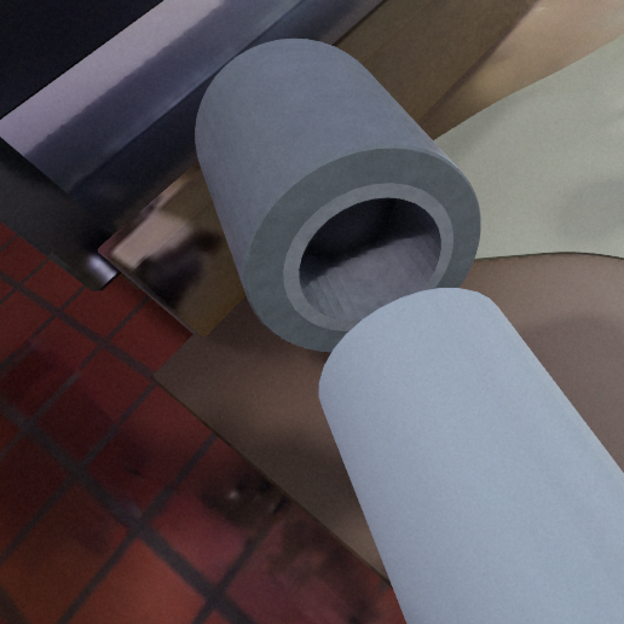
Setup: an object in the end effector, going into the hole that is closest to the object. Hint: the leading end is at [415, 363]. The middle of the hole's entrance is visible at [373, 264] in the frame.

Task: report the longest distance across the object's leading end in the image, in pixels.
201 px
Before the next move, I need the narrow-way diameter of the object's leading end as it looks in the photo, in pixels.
118 px
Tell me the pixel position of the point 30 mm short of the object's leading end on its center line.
[549, 601]
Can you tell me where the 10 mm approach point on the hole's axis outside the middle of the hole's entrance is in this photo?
[394, 299]
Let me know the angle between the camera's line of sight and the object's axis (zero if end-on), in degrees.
55 degrees
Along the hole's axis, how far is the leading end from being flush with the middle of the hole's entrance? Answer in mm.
34.7 mm
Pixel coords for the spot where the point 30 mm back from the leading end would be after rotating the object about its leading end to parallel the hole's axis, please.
[552, 600]
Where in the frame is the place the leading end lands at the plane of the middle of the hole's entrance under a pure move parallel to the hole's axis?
[326, 210]
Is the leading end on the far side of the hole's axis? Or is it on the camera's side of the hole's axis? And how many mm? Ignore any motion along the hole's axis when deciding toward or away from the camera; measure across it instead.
Camera's side, 15.1 mm
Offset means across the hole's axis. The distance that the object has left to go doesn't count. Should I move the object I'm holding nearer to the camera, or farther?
I should move it farther.
